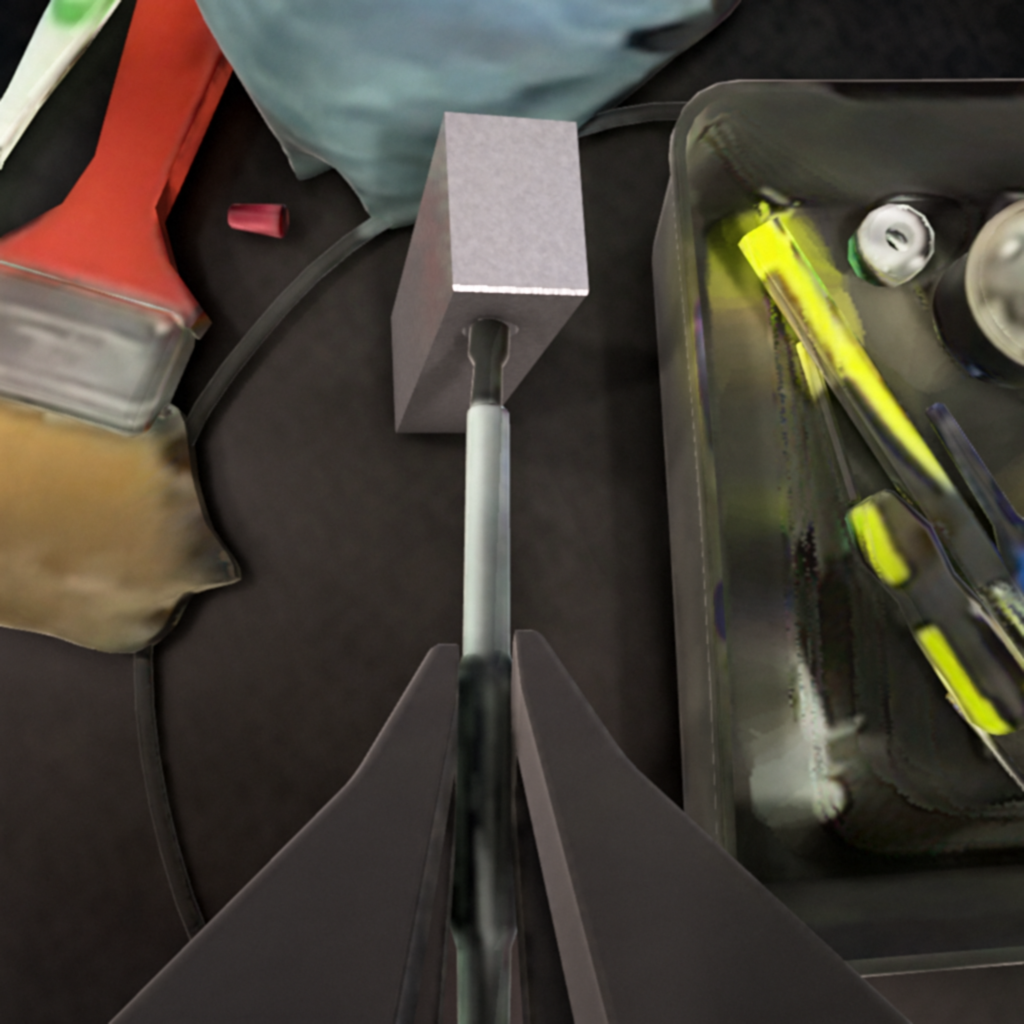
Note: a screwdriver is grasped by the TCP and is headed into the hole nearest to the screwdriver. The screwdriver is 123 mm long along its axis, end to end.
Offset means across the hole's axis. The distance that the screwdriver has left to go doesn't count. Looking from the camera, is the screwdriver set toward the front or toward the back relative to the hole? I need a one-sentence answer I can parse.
It is set toward the front.
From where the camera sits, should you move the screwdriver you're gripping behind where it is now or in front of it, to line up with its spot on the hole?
Behind
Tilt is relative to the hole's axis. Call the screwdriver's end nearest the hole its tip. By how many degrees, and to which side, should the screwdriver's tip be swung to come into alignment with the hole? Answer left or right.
3 degrees, left
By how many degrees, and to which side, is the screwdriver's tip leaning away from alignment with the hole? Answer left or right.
3 degrees, right
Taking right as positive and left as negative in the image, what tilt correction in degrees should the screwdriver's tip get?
-3°
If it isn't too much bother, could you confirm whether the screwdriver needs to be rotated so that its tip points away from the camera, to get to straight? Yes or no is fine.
No
